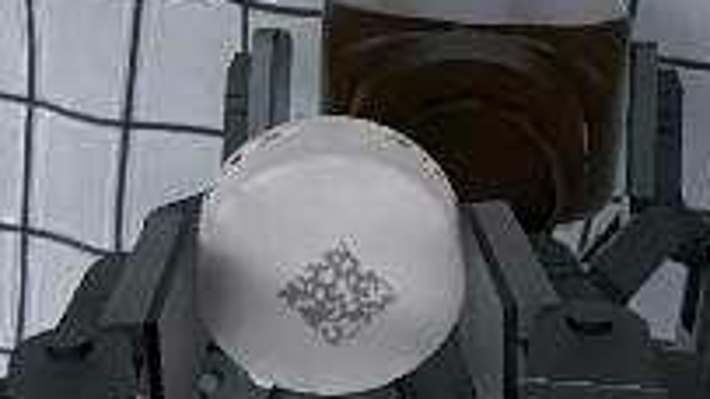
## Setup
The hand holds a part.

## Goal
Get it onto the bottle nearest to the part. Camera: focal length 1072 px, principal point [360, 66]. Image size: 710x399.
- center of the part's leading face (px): [330, 236]
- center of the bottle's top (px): [466, 194]
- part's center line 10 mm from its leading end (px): [330, 272]
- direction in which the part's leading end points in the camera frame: [-0.04, -0.35, 0.94]
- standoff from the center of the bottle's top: 0.024 m
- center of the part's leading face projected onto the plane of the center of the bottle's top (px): [348, 176]
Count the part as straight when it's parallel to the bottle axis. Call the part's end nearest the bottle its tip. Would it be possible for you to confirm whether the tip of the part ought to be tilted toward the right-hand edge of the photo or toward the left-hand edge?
It ought to be tilted toward the right-hand edge.
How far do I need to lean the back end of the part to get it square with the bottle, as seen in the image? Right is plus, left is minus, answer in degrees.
-9°
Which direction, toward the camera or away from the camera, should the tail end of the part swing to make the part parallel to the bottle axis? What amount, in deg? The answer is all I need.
toward, 3°
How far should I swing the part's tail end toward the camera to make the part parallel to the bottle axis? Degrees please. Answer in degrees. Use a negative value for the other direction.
3
